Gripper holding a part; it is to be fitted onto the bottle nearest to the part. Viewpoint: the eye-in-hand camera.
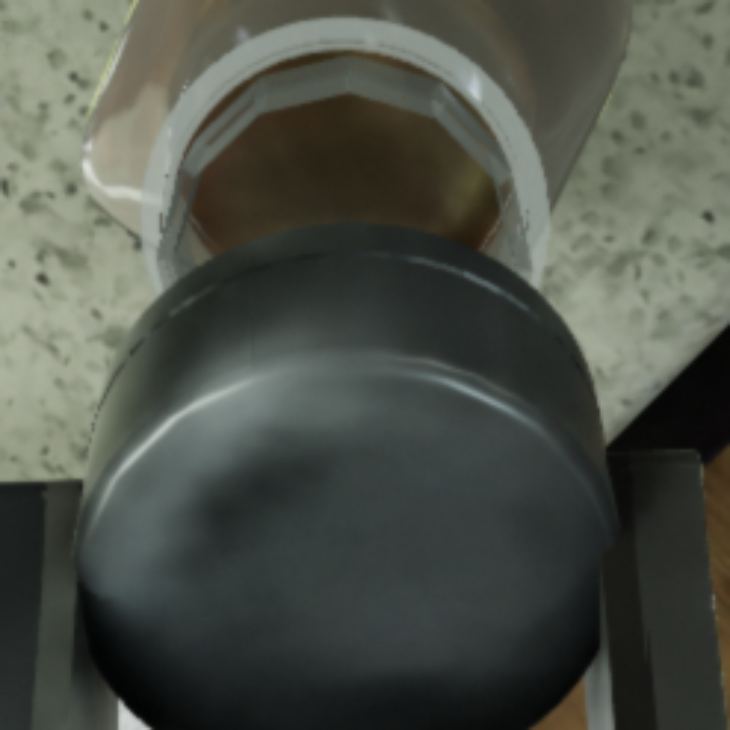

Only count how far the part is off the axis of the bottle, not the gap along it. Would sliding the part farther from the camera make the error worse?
Yes
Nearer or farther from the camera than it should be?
farther
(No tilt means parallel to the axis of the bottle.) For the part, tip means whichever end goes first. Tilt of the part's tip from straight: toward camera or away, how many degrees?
Toward, 15°
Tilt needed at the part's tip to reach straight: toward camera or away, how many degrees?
Away, 15°
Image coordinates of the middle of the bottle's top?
(345, 265)
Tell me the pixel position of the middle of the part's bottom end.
(345, 443)
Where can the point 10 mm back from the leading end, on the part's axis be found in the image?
(344, 522)
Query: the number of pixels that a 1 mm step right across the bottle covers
11.4
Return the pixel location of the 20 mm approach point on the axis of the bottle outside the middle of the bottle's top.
(342, 327)
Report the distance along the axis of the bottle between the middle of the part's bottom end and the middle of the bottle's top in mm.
Can't tell exactly when looking along the axis: roughly 13 to 31 mm. A side view would help.
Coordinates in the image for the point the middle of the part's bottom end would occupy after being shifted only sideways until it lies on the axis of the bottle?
(341, 348)
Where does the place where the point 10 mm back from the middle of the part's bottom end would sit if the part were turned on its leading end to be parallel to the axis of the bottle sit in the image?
(344, 490)
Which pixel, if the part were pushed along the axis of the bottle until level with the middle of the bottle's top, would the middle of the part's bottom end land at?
(348, 348)
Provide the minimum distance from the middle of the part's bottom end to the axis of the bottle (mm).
8
